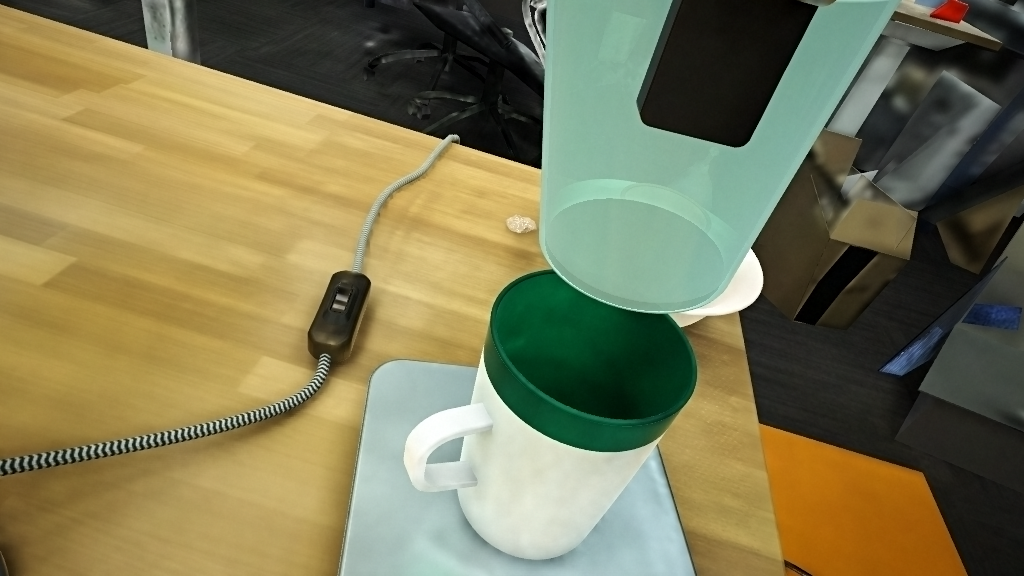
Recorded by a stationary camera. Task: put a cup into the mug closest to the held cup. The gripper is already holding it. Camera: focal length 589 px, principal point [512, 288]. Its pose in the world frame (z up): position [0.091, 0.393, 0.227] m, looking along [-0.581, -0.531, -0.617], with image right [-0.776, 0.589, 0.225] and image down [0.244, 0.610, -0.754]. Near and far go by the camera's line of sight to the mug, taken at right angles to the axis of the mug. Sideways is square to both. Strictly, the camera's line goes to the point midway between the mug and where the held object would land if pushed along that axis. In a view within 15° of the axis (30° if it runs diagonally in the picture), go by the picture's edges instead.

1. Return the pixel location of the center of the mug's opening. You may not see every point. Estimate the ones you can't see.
[595, 335]
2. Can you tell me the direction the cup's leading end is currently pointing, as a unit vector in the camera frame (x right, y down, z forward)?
[-0.10, 0.77, 0.63]
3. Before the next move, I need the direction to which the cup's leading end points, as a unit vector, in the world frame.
[-0.10, 0.07, -0.99]
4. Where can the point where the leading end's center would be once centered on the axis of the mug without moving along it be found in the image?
[632, 251]
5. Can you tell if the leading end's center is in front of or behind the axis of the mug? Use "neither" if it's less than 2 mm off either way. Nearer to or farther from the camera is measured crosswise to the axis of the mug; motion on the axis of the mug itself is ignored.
neither
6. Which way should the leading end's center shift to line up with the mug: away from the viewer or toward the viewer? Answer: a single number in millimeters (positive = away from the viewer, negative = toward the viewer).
0.6
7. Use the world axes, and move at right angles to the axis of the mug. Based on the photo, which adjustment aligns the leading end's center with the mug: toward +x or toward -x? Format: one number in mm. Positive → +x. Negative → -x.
-0.4
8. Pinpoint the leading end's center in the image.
[633, 252]
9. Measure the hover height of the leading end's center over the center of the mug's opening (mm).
37.3 mm
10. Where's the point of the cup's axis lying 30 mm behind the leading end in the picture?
[658, 164]
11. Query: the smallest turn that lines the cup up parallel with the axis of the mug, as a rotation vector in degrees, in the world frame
[-4, -6, 0]
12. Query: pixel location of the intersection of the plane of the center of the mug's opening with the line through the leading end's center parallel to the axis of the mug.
[595, 337]
